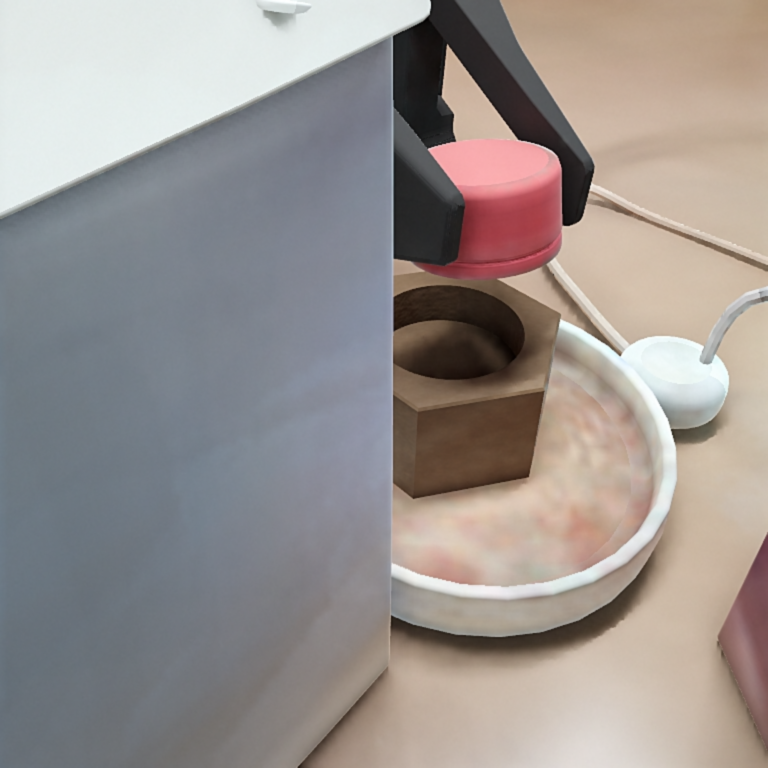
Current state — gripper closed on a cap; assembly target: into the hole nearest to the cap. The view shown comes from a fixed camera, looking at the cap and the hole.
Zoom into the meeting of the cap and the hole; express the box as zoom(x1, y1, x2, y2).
zoom(290, 90, 640, 440)
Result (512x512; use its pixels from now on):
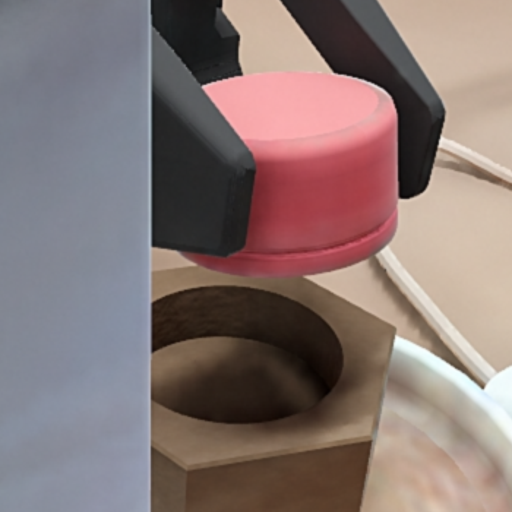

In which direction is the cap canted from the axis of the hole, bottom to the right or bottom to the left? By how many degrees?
right, 6°

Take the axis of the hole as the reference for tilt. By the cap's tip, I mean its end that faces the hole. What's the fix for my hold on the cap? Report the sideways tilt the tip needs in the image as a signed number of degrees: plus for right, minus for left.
-6°

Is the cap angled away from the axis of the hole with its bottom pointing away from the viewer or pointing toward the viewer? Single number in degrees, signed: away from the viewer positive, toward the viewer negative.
-8

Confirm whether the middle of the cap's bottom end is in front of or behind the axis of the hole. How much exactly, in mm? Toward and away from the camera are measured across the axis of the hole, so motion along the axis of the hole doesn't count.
in front, 3.4 mm

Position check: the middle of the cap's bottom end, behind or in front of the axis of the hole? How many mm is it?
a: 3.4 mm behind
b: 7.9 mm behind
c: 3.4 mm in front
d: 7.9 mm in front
c

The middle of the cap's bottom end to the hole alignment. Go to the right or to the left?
left

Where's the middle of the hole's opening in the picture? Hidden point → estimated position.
[230, 350]

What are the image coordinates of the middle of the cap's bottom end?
[281, 227]

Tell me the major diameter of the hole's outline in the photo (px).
225 px

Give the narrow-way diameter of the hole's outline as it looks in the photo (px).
138 px

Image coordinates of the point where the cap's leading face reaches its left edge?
[168, 230]

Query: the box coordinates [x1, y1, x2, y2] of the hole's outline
[119, 285, 343, 423]

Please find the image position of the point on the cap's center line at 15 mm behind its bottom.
[279, 125]

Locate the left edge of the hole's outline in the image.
[119, 340]

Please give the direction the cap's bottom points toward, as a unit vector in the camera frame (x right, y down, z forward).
[0.08, 0.83, 0.55]

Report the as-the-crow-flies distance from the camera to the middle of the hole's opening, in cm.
20.0 cm

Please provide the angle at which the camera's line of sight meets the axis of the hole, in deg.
52°

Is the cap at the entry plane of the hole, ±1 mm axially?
no

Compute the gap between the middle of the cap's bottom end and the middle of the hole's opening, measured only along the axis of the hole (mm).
25.2 mm

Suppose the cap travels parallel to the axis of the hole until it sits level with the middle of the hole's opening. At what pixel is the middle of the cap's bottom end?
[267, 366]
